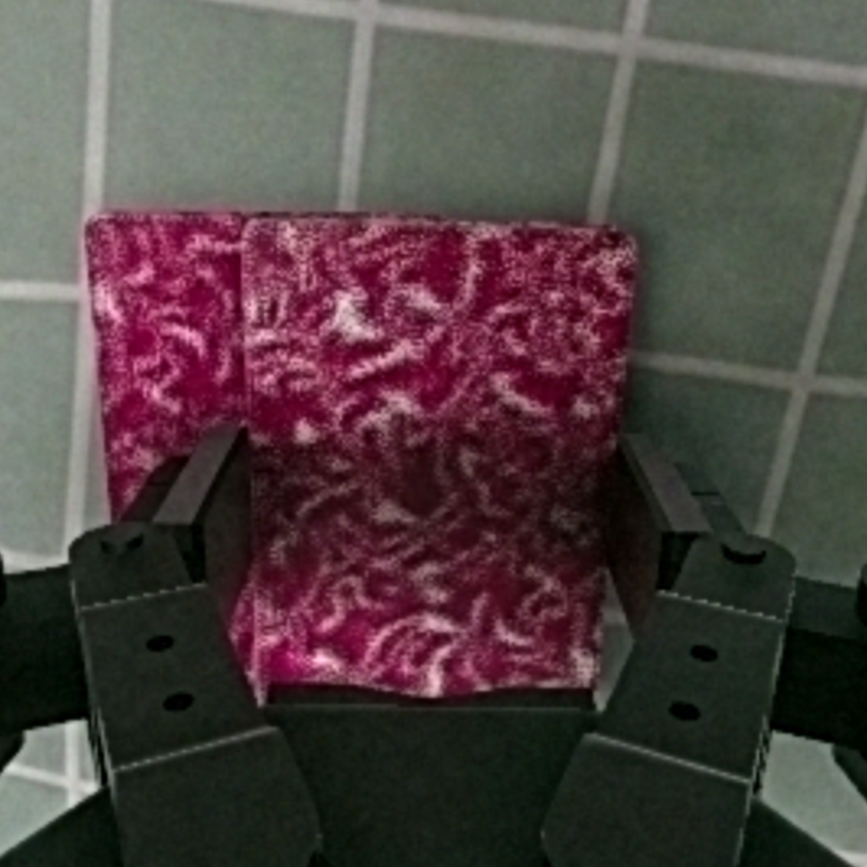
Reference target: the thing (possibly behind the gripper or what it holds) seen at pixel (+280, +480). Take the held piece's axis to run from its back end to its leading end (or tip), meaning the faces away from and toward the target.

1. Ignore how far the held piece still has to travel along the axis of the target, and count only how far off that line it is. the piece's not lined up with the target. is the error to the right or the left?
to the right
